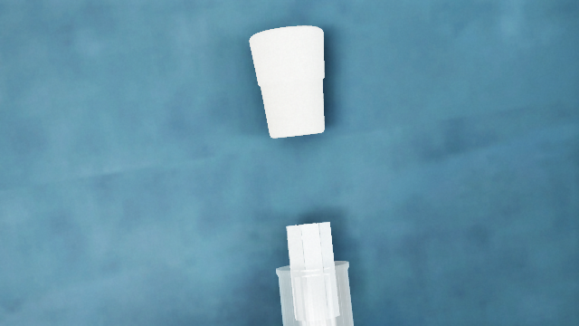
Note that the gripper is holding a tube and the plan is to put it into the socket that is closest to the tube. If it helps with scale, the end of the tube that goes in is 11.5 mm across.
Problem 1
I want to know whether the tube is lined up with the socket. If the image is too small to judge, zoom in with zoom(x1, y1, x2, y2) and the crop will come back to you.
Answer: zoom(140, 76, 390, 326)
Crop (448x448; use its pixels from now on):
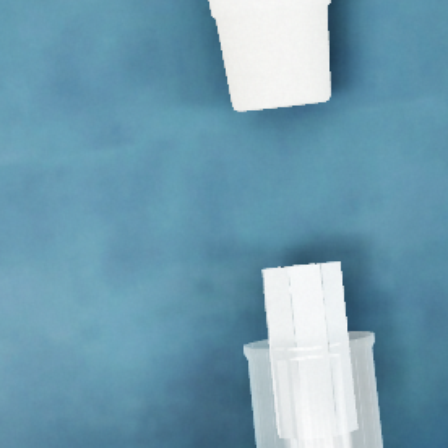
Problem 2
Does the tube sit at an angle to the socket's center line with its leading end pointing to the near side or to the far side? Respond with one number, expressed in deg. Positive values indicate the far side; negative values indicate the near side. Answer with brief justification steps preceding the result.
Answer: Leading end at [300, 265]
20 mm back along its center line: [314, 400]
If it were straight, that would be at [315, 395]
The difference has a component of 7.4 px to the near side
At about 2.15 px/mm, that's 7.4 / 2.15 = 3.4 mm
Its tail end leans asin(3.4 / 20) = 10° that way, so its leading end points to the far side
=> 10
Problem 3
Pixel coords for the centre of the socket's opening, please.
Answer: [282, 105]
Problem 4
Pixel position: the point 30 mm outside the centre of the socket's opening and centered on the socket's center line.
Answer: [304, 303]
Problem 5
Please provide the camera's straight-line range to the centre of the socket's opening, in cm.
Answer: 14.3 cm
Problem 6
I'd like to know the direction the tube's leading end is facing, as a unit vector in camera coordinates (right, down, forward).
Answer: [-0.10, -0.99, 0.11]
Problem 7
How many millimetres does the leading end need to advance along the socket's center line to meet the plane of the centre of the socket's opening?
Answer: 24.2 mm
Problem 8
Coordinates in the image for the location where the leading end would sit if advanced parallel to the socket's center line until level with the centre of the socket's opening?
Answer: [282, 105]
